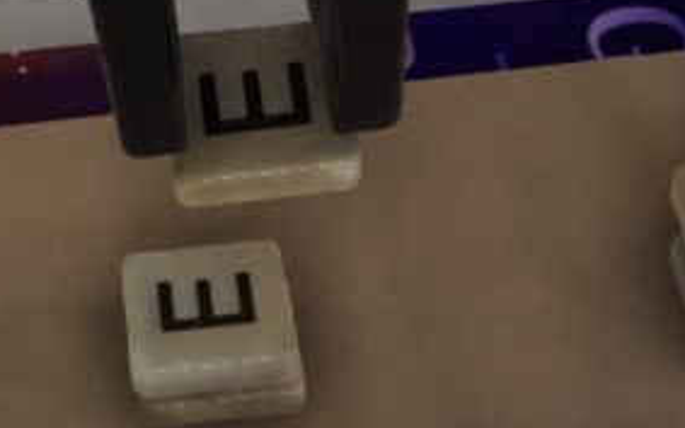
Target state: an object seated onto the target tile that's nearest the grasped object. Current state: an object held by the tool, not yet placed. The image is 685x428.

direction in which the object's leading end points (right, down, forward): [0.10, 0.50, 0.86]
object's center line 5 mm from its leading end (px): (258, 97)
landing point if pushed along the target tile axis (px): (268, 291)
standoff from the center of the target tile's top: 27 mm

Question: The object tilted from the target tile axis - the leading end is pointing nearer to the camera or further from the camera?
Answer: further

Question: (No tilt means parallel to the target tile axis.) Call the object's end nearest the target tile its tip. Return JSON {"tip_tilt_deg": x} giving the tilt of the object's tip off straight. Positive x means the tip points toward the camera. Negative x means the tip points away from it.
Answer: {"tip_tilt_deg": -12.5}
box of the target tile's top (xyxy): [119, 233, 299, 374]
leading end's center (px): (259, 124)

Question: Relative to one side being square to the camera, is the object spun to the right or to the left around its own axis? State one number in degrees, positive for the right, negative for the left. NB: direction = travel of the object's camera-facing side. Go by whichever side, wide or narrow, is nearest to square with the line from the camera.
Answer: 3.2
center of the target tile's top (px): (206, 302)

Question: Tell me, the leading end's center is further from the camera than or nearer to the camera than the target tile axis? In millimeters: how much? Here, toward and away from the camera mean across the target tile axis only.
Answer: further, 1 mm

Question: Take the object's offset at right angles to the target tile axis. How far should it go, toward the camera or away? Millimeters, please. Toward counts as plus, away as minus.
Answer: +1 mm
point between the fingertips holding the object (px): (253, 67)
